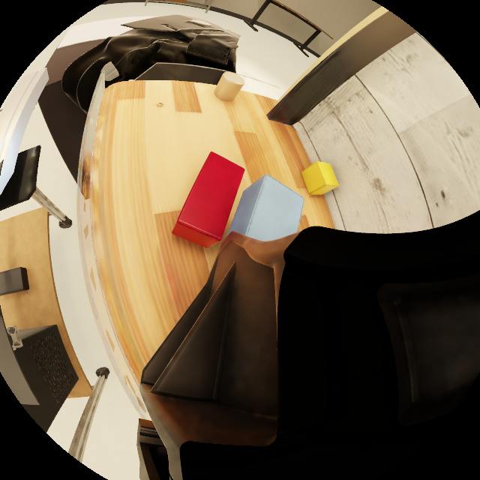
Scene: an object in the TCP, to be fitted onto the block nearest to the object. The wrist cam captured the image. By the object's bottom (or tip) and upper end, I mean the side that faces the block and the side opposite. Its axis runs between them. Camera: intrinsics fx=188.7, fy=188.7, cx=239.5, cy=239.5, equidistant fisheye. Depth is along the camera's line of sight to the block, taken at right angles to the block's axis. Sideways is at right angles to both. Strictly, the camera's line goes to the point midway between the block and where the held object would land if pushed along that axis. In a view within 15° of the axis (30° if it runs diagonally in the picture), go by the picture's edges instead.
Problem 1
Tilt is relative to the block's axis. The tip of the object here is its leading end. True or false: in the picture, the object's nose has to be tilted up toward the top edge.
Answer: False
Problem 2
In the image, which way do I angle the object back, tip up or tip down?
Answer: Tip down
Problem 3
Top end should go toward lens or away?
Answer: away
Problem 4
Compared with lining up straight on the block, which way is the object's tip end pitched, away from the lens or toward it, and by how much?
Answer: Away from the lens, 6°
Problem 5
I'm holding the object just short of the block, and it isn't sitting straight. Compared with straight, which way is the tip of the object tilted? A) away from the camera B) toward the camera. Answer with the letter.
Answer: A
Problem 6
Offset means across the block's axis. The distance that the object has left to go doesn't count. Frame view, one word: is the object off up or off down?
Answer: down
